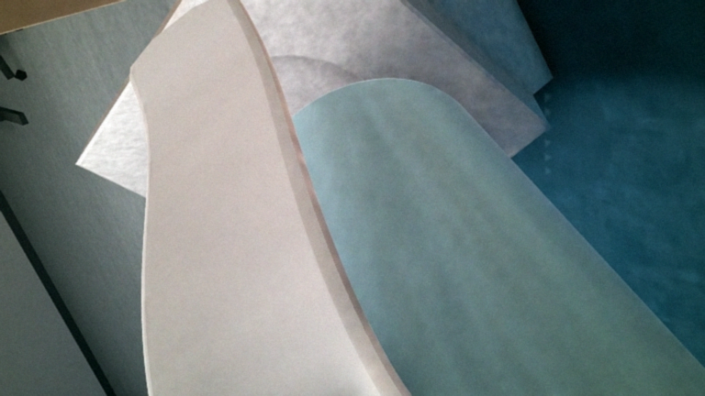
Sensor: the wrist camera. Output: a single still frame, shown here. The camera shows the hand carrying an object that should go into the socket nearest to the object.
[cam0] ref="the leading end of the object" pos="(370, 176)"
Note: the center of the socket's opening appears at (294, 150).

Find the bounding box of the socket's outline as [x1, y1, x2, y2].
[187, 56, 397, 222]
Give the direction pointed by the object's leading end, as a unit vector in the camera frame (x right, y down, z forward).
[-0.22, -0.64, 0.74]
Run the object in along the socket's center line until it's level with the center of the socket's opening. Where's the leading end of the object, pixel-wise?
(363, 120)
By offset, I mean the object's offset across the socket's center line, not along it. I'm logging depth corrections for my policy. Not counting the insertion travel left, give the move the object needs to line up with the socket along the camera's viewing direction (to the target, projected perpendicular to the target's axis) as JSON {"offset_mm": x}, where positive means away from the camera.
{"offset_mm": 12}
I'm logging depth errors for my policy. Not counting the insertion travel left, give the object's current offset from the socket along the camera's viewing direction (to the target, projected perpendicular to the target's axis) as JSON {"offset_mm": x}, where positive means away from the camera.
{"offset_mm": -12}
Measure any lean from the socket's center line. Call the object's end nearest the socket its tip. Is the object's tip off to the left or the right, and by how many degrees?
The left, 10°
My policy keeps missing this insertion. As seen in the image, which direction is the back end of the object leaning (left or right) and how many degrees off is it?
Right, 10 degrees
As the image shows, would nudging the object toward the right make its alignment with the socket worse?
Yes
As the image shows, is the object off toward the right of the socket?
Yes
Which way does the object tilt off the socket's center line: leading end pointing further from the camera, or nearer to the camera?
further
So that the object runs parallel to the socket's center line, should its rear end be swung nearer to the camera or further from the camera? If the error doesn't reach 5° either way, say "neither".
neither
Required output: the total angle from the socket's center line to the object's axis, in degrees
10°
